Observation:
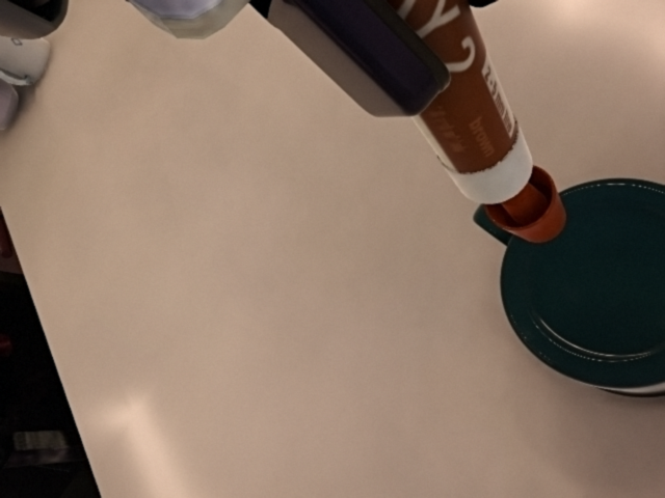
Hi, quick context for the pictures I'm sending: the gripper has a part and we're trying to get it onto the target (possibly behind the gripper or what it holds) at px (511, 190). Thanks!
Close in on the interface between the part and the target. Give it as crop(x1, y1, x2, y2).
crop(430, 110, 550, 230)
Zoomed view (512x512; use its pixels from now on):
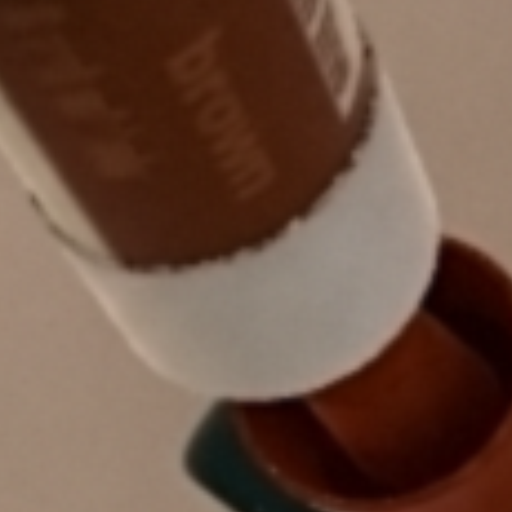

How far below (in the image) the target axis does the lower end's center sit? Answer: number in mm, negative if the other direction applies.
-0.1
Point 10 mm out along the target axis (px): x=297, y=286

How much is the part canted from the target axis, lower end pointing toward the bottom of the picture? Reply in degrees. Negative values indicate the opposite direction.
6

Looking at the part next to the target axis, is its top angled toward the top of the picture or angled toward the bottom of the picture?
Up
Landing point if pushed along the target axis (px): x=347, y=340
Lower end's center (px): x=274, y=265
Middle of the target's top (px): x=350, y=341
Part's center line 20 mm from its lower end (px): x=175, y=79
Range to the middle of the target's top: 13.9 cm
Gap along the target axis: 13.4 mm
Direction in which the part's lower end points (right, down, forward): [0.50, 0.33, 0.80]
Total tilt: 8 deg
